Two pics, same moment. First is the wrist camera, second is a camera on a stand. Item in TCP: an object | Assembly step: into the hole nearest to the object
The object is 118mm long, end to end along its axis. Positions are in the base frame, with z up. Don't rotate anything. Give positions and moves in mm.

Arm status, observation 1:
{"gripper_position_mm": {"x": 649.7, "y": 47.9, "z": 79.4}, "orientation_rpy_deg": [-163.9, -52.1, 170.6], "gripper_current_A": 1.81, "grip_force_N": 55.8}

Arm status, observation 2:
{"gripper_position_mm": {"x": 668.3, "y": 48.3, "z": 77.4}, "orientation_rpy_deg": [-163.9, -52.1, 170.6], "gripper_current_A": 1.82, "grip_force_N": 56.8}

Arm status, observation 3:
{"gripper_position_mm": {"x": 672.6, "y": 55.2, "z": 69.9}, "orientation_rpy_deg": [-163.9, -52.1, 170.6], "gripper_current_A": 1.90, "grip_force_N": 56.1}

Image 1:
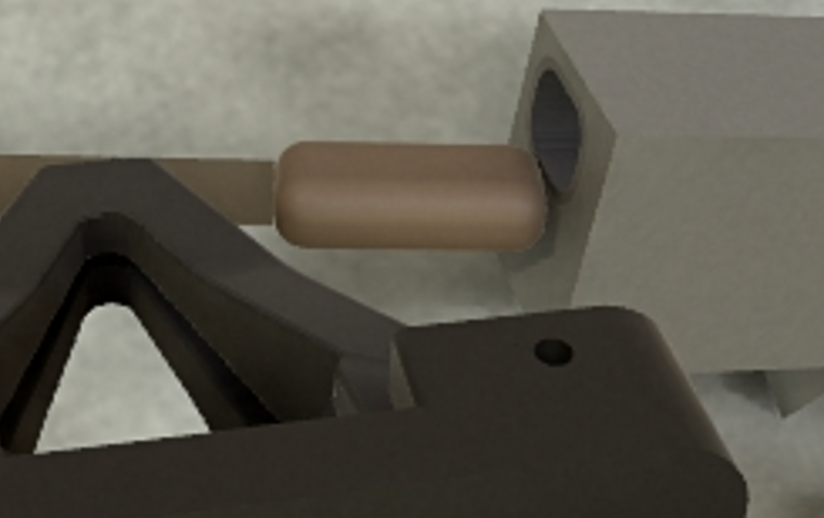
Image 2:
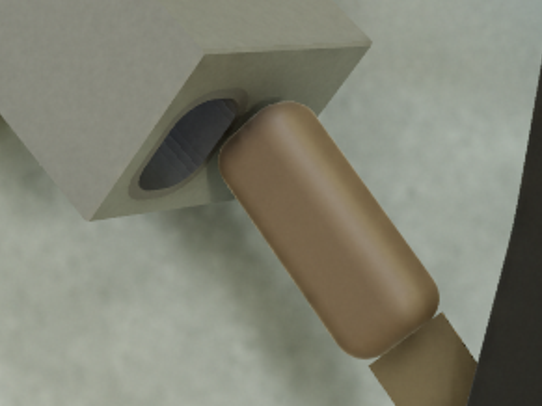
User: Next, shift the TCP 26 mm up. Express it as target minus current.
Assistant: {"x": 0.0, "y": 0.0, "z": 26.0}
